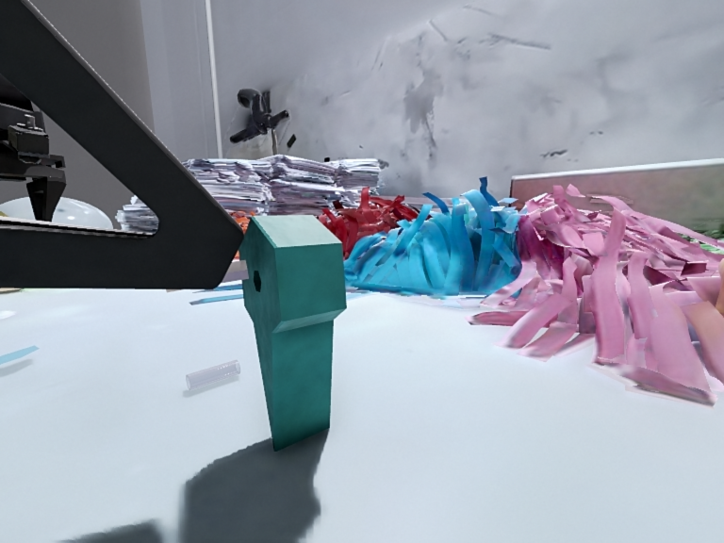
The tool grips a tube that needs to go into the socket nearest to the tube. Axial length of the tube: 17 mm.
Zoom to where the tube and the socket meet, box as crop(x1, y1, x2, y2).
crop(200, 220, 300, 320)
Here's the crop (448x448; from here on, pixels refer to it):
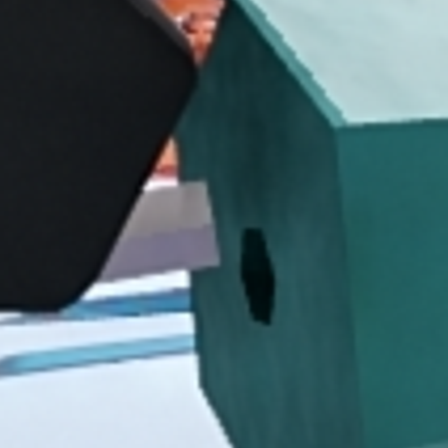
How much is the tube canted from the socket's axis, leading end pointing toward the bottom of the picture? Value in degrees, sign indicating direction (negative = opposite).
-3
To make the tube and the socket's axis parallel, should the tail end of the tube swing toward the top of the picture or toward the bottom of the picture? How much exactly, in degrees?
3° up
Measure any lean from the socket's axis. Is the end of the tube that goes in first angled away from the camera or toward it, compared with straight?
toward
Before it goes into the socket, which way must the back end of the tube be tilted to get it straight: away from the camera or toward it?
The back end must be tilted 14° toward the camera.
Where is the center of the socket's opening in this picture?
[257, 276]
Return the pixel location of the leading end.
[211, 222]
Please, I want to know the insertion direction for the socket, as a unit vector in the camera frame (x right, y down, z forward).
[0.81, -0.11, 0.58]
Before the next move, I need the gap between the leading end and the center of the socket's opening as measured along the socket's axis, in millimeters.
2.3
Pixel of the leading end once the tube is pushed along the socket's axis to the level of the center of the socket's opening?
[255, 217]
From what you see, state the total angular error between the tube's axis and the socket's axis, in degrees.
15
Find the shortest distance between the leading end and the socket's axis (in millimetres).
3.3
